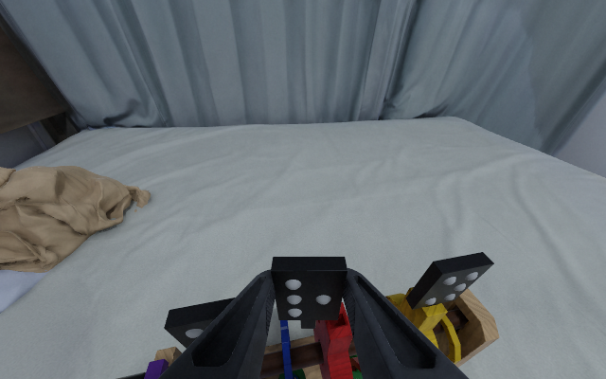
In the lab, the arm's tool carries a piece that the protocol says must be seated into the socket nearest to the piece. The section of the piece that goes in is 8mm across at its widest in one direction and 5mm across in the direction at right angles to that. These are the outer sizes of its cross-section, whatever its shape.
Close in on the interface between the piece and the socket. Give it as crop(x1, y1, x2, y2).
crop(240, 240, 360, 360)
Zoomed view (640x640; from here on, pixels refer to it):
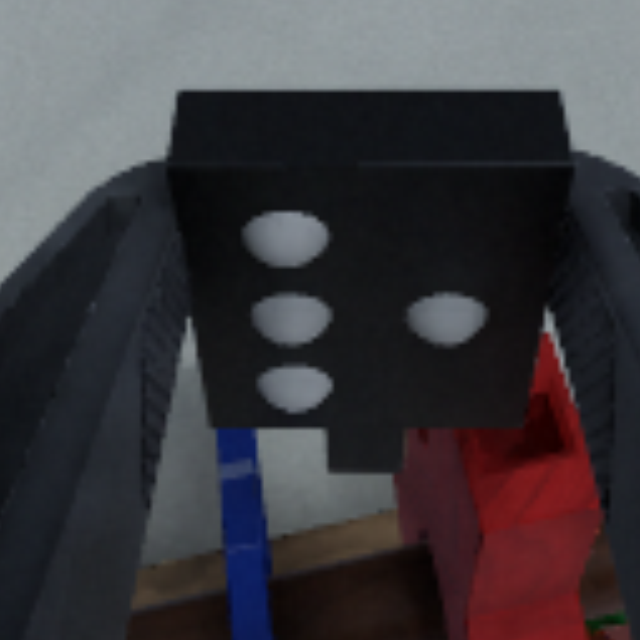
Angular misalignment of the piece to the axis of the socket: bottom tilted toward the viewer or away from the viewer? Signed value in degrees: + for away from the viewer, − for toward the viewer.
0
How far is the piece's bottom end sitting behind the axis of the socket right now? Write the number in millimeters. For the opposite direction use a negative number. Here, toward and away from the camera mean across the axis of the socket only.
-8.1
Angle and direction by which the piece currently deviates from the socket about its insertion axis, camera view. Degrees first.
11° clockwise
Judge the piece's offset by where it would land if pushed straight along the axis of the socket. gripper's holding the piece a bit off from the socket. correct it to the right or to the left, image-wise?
to the right
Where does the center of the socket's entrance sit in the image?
(517, 425)
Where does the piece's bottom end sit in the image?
(364, 458)
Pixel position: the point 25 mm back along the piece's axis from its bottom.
(366, 339)
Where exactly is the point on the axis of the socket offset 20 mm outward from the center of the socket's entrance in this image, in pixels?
(537, 334)
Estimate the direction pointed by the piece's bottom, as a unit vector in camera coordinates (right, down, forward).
[0.01, 0.82, 0.57]
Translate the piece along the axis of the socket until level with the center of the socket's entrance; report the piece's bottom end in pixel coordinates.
(364, 470)
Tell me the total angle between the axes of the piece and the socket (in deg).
1
